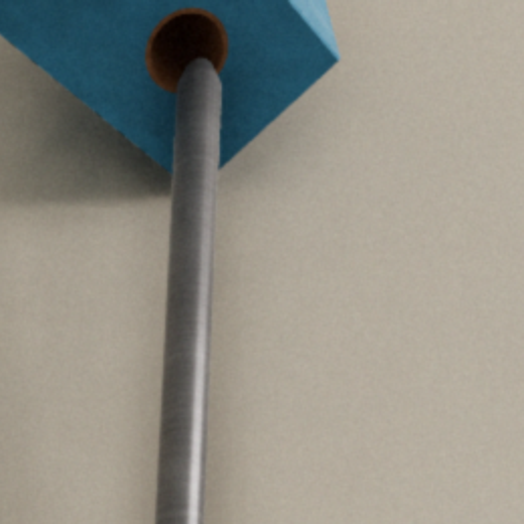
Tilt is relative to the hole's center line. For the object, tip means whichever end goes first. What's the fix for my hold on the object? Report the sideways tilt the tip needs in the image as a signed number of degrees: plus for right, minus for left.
-10°

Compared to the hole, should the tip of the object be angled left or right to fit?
Left.

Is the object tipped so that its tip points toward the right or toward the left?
Its tip points toward the right.

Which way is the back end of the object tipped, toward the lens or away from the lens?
Away from the lens

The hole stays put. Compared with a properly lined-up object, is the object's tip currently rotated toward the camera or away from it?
The tip is rotated 6° toward the camera.

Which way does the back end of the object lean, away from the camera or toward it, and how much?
Away from the camera, 6 degrees.

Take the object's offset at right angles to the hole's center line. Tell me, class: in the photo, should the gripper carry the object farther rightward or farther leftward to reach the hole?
It should carry it farther leftward.

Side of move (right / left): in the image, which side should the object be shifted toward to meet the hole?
Left
